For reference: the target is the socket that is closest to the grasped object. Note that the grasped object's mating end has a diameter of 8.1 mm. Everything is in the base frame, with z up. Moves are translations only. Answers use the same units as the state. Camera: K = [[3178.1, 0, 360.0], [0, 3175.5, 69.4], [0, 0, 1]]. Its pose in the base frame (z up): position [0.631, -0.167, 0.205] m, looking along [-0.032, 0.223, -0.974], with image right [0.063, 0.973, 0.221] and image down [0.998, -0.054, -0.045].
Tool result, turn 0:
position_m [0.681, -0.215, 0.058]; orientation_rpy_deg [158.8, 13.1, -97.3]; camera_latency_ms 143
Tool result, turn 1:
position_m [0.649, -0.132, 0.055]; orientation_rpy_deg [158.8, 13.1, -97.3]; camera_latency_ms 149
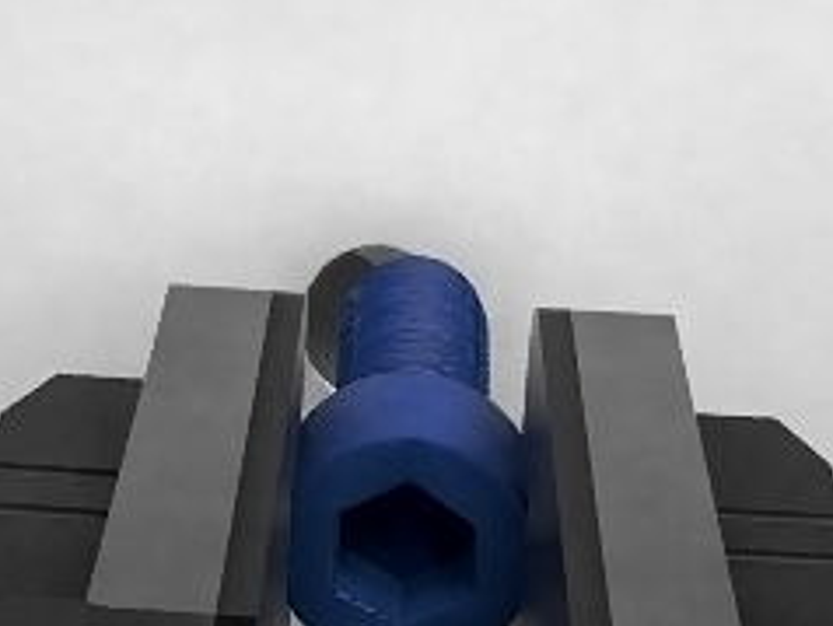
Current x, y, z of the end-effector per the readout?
[0.649, -0.132, 0.055]

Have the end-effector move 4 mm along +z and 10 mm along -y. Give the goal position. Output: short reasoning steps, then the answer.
Now at [0.649, -0.132, 0.055]
Move by [0.000, -0.010, 0.004]
x: 0.649 + 0.000 = 0.649
y: -0.132 - 0.010 = -0.142
z: 0.055 + 0.004 = 0.059
Final answer: [0.649, -0.142, 0.059]

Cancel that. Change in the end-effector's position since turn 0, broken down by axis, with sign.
[-0.032, 0.083, -0.003]
